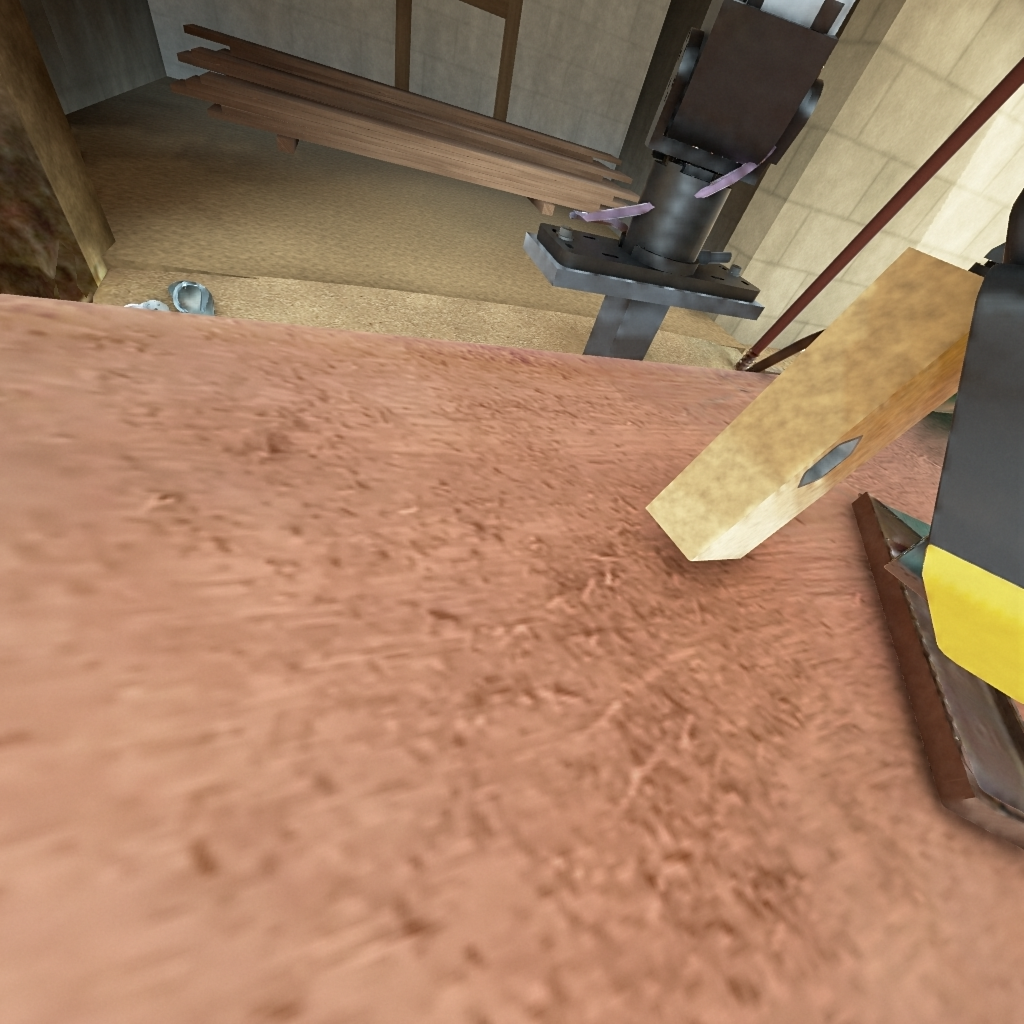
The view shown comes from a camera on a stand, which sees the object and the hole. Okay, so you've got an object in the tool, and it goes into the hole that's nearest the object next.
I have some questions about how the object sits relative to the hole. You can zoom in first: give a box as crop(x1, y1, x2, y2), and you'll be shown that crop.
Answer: crop(720, 310, 1020, 610)
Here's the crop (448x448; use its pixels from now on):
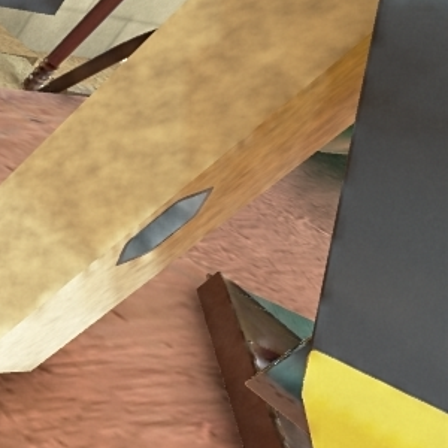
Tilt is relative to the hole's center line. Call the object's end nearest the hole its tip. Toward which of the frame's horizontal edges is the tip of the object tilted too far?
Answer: Toward the bottom edge
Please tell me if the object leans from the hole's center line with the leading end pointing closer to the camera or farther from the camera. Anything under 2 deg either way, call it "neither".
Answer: closer
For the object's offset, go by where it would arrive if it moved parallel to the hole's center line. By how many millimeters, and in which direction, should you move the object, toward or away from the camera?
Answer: 10.1 mm away from the camera
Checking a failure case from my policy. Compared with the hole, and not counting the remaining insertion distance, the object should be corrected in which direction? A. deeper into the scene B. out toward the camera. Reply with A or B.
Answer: A
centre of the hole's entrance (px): (162, 228)
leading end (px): (284, 355)
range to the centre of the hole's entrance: 13.5 cm
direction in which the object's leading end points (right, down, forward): [-0.51, -0.70, 0.51]
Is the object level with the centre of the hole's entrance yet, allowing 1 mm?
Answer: no
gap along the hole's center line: 26.0 mm
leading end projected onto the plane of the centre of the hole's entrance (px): (134, 231)
